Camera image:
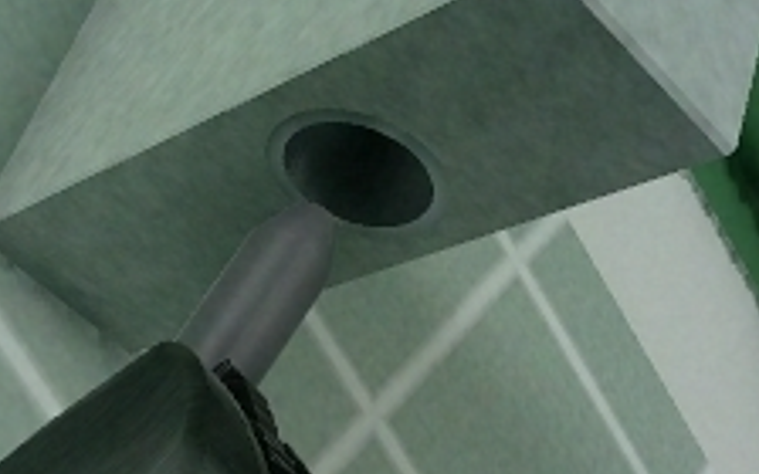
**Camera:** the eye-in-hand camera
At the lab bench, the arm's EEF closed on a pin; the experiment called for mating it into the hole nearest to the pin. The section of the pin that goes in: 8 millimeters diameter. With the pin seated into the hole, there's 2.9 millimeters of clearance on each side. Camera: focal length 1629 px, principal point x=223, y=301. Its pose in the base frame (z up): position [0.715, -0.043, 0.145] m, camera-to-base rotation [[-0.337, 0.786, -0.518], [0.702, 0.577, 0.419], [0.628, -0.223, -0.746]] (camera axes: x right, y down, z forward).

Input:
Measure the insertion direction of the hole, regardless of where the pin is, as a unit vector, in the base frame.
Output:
[-1.00, 0.00, 0.00]
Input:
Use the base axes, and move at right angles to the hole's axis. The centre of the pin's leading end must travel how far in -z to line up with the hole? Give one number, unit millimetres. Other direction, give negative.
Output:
-2.4
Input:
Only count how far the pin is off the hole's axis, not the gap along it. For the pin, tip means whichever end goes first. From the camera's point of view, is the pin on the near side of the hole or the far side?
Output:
The far side.
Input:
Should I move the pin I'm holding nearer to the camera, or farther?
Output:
I should move it nearer.
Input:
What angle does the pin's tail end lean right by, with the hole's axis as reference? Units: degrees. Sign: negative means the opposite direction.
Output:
-11
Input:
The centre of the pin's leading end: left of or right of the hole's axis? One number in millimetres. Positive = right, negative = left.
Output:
-1.9
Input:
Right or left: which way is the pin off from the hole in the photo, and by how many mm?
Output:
Left, 1.9 mm
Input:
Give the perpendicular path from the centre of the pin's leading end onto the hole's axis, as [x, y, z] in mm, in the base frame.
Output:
[0.0, 0.7, 2.4]
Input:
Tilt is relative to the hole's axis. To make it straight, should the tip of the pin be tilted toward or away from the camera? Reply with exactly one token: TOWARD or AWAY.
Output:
AWAY
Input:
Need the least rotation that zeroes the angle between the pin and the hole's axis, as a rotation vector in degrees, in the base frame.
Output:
[0, -12, 6]
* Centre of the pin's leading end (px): x=318, y=214
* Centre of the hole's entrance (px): x=357, y=176
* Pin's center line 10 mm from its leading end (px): x=258, y=301
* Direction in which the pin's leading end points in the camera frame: [0.53, -0.76, 0.38]
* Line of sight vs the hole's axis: 53°
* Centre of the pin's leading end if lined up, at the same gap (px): x=343, y=212
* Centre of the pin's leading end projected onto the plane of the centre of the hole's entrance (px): x=333, y=179
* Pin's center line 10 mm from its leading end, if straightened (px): x=282, y=305
